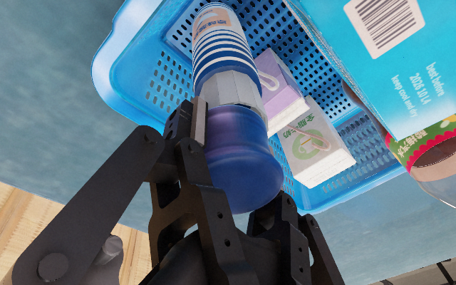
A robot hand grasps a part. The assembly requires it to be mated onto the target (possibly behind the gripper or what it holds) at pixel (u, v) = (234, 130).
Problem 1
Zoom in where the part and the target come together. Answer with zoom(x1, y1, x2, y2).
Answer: zoom(150, 40, 310, 200)
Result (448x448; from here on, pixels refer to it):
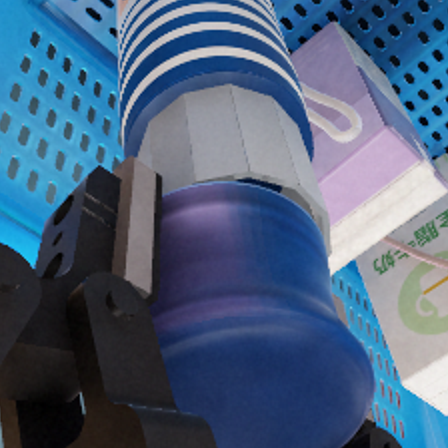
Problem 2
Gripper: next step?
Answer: Shift the part 4.9 mm to the right and 3.1 mm toward the viewer. Then guide it straight on.
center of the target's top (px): [236, 252]
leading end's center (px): [216, 273]
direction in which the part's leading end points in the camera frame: [-0.09, -0.68, 0.73]
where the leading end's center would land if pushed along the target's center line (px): [215, 267]
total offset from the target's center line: 5.8 mm
